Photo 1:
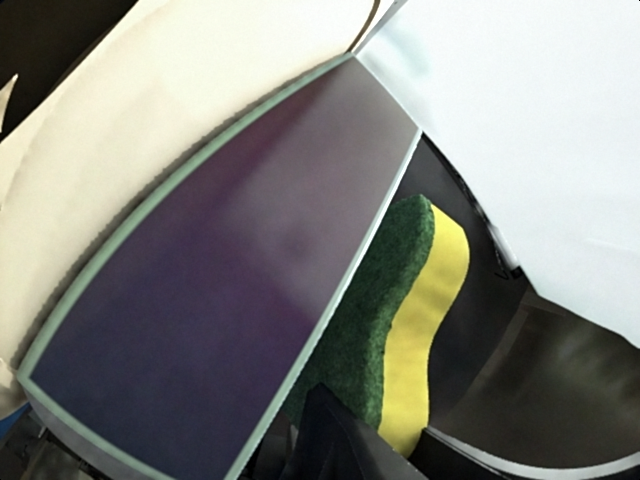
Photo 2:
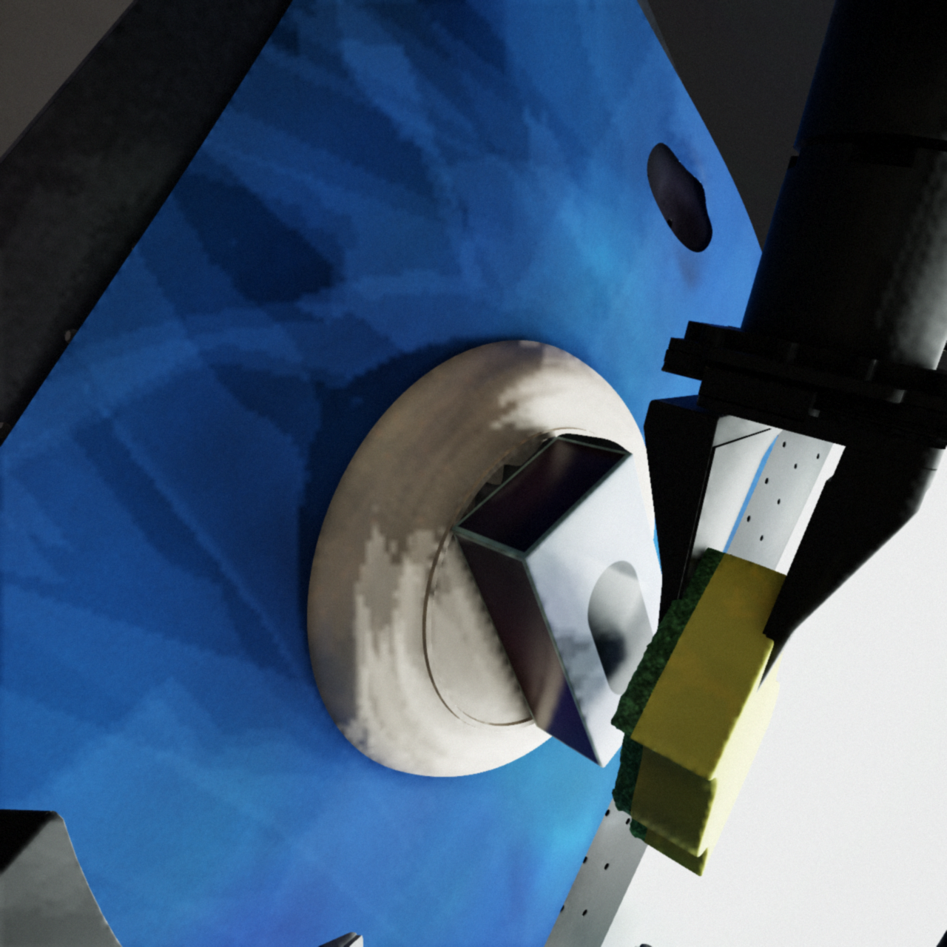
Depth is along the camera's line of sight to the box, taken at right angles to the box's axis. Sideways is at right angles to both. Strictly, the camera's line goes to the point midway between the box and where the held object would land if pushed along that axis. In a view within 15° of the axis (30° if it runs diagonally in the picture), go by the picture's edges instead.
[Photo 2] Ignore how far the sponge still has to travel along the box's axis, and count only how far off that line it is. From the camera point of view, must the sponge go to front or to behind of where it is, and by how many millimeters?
To behind, 5.9 mm

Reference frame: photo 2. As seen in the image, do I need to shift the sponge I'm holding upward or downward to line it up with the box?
upward

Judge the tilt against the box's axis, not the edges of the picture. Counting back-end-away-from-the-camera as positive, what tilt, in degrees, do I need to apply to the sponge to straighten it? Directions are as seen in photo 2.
-15 degrees
